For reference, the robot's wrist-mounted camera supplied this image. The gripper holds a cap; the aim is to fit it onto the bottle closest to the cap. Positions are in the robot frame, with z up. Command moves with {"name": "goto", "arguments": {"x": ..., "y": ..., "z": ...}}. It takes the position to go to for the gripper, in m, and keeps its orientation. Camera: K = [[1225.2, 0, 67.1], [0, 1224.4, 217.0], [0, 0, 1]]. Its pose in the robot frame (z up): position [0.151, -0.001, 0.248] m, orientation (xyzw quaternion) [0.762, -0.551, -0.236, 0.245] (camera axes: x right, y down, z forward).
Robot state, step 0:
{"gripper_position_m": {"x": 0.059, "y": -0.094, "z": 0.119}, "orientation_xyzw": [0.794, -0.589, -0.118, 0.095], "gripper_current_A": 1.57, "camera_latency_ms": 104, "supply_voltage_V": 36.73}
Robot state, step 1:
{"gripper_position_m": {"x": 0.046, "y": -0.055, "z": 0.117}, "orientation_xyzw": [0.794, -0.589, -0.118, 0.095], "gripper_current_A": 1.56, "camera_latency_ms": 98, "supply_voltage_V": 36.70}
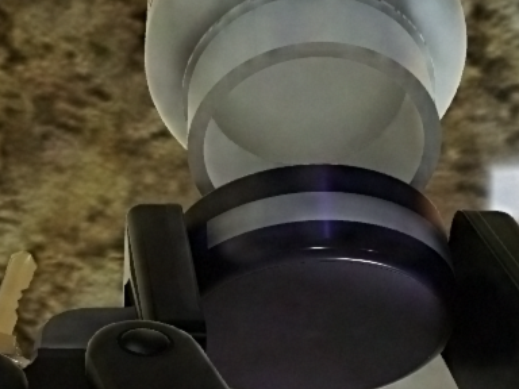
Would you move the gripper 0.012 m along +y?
{"name": "goto", "arguments": {"x": 0.046, "y": -0.043, "z": 0.117}}

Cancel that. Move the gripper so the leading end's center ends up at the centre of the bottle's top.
{"name": "goto", "arguments": {"x": 0.058, "y": -0.052, "z": 0.109}}

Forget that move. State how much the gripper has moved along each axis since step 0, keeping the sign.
{"x": -0.013, "y": 0.039, "z": -0.002}

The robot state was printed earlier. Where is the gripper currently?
{"x": 0.046, "y": -0.055, "z": 0.117}
